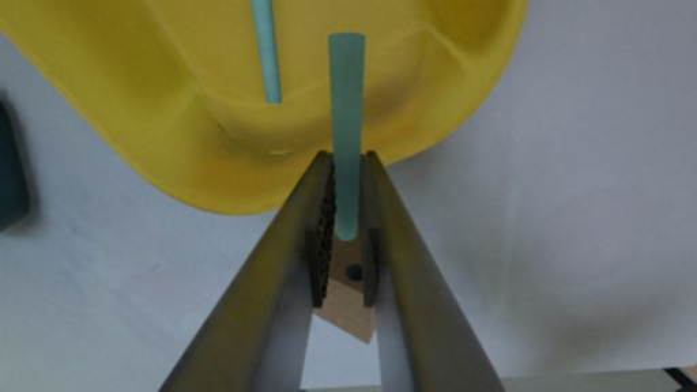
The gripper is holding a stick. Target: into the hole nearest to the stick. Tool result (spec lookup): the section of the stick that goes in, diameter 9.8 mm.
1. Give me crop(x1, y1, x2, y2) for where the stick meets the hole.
crop(220, 120, 440, 340)
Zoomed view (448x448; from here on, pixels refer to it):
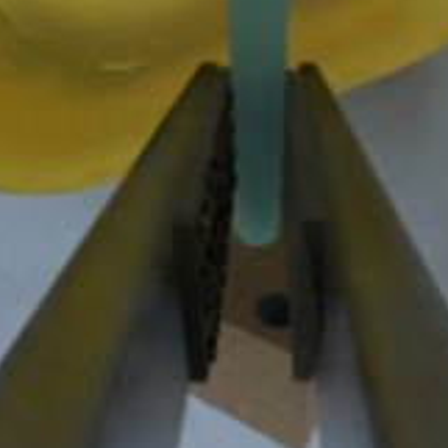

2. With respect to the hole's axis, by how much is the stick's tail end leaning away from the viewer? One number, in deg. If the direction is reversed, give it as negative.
-2.0

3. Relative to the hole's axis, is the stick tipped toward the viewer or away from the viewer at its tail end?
Toward

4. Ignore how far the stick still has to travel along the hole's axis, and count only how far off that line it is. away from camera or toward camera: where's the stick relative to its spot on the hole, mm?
toward camera, 8 mm

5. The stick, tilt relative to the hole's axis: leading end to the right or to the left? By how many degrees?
Right, 0.6 degrees

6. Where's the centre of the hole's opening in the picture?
(279, 310)

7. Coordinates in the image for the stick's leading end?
(258, 233)

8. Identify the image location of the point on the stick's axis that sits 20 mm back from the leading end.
(258, 155)

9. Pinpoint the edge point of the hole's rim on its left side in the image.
(259, 309)

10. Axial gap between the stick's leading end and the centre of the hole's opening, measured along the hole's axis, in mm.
32 mm

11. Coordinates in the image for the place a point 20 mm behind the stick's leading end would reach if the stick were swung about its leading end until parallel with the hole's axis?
(259, 153)

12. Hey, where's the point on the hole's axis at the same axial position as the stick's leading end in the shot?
(283, 214)

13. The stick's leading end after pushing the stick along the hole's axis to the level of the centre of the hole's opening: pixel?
(256, 332)

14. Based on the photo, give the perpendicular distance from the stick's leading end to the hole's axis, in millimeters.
10 mm
